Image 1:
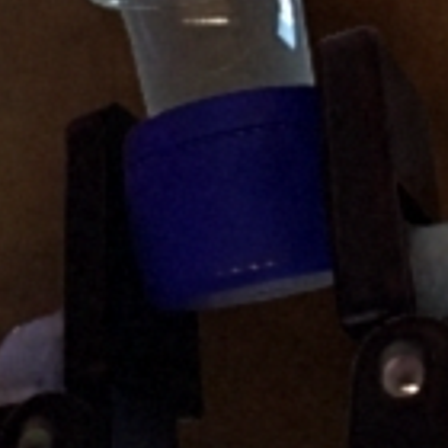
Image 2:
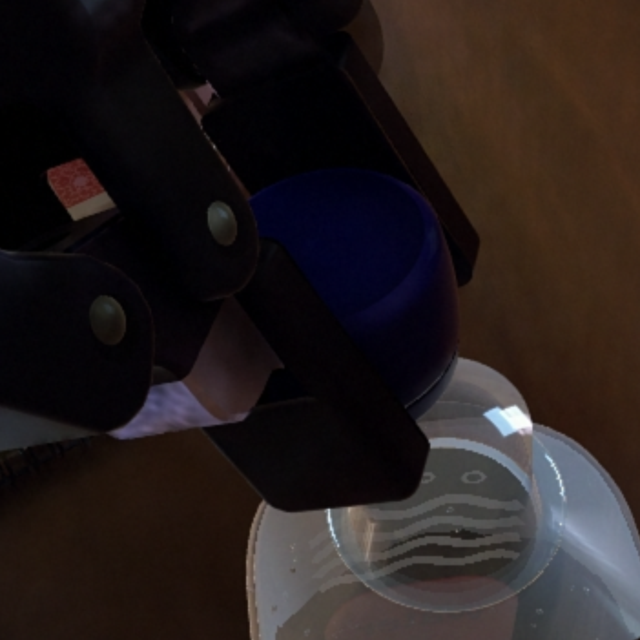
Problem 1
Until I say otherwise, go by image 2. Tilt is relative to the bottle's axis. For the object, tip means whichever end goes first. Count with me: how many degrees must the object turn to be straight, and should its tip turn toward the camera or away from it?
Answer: 4.4 degrees, away from the camera.

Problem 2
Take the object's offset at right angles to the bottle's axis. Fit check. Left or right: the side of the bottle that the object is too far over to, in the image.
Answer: Left

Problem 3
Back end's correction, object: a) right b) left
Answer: a

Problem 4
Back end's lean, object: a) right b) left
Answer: b

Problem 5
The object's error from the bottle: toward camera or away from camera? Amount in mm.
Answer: Away from camera, 8.9 mm.
